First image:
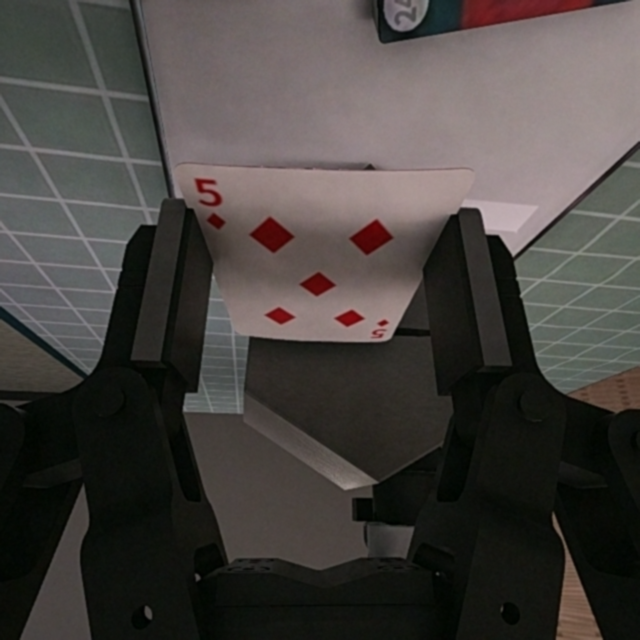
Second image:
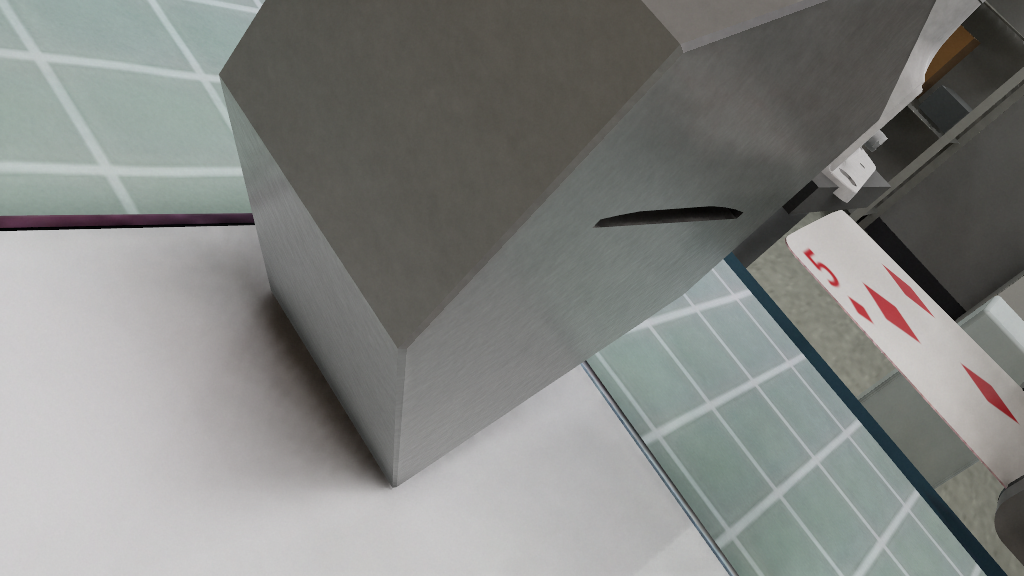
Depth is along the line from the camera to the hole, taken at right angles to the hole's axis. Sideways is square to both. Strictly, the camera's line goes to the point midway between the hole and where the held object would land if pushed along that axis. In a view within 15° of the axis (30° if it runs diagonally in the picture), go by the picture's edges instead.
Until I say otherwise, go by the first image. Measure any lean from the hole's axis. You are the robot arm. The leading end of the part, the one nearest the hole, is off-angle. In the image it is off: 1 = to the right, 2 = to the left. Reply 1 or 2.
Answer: 1

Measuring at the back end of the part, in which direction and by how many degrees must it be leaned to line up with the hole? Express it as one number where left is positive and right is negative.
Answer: -5°

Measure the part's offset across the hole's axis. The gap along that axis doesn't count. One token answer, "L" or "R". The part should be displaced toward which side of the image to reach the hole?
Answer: R

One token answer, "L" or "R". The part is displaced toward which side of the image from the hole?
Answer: L

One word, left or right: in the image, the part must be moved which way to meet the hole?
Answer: right

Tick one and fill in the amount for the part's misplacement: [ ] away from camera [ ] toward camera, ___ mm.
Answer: Toward camera, 22.1 mm

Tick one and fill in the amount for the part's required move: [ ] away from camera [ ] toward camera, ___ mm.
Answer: Away from camera, 22.1 mm

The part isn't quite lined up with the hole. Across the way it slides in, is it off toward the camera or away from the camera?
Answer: toward

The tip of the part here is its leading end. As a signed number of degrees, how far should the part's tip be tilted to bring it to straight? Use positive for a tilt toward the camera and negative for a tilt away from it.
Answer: +4°

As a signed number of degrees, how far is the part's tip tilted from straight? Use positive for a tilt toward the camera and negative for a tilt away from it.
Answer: -4°
